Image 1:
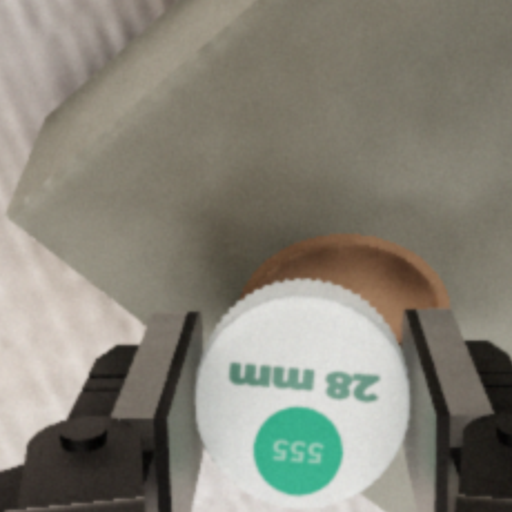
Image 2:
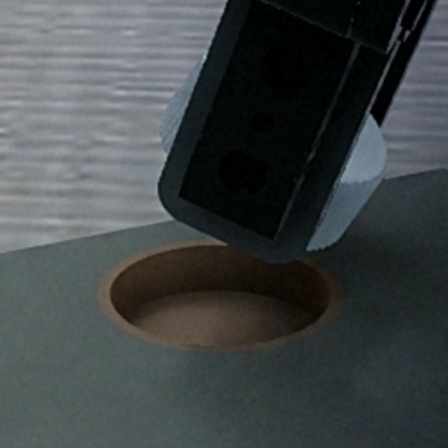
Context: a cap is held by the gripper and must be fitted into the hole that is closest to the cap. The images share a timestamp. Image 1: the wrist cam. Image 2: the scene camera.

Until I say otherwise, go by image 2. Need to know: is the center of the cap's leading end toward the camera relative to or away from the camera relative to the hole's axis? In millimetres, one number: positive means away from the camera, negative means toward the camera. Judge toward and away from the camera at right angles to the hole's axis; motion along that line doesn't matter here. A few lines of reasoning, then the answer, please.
Image 2: leading end at [251, 173], hole at [219, 293]
Image 1: leading end at [302, 380], hole at [343, 320]
Let g be the gap along the axis, d the offset away from image 2's camera, and s the offset to the right in image 2
s ≈ 4.4 mm
In image 2 it looks 17.2 mm out along the axis: 0.89 g + 0.46 d = 17.2
In image 1 it looks -6.6 mm across the axis (right is positive): -0.97 d - 0.24 s = -6.6
Solving: g = 16.4 mm, d = 5.7 mm
Answer: 5.7
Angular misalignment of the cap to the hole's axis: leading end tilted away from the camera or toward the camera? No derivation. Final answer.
Away
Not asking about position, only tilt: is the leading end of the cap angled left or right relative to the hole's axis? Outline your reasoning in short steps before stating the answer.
Leading end at [251, 173]
10 mm back along its center line: [289, 123]
If it were straight, that would be at [253, 108]
The difference has a component of 36.6 px right
At about 7.17 px/mm, that's 36.6 / 7.17 = 5.1 mm
Its rear end leans asin(5.1 / 10) = 31° that way, so its leading end points left
Answer: Left
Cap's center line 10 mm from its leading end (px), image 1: [302, 395]
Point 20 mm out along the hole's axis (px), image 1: [347, 409]
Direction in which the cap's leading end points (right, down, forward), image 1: [0.01, 0.00, 1.00]
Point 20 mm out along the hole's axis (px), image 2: [220, 167]
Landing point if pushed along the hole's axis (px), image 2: [249, 275]
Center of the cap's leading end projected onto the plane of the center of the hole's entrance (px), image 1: [302, 308]
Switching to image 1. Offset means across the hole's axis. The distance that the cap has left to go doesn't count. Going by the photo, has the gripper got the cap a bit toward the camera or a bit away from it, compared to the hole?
A bit toward the camera, 2.7 mm.
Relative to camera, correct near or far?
Far
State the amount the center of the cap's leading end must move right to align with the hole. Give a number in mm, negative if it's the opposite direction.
6.7
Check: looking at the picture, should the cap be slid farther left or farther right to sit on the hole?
Farther right
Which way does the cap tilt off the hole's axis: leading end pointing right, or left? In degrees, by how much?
Left, 1 degree
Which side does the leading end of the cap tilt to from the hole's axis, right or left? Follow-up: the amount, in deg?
Left, 1 degree
